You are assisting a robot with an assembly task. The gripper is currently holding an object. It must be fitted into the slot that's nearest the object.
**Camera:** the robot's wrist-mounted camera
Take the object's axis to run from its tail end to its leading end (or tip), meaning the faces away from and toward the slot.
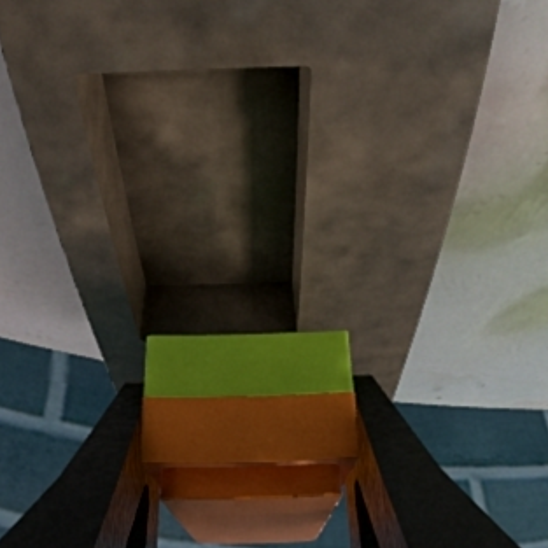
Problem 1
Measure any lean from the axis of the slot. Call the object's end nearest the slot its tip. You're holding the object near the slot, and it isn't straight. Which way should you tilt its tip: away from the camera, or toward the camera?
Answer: away
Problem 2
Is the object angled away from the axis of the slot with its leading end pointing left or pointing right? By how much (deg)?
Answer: 0°
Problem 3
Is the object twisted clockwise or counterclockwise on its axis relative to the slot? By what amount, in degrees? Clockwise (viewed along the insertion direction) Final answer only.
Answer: 0°
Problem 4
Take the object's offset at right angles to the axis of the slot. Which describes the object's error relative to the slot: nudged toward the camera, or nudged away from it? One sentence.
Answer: It's nudged away from the camera.
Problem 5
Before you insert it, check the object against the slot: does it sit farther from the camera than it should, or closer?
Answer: Farther
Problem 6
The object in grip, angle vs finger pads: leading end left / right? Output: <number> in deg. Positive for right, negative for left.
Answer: 0
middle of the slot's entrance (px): (206, 234)
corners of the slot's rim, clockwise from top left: (73, 74), (311, 65), (297, 337), (139, 341)
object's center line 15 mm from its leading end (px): (253, 475)
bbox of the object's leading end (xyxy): [146, 329, 348, 444]
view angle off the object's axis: 71°
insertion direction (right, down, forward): [-0.01, -0.63, 0.78]
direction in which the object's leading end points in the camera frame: [-0.01, -0.73, 0.69]
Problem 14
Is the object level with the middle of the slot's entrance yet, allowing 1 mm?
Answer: no
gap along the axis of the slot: 12 mm
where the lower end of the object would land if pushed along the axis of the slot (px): (250, 350)
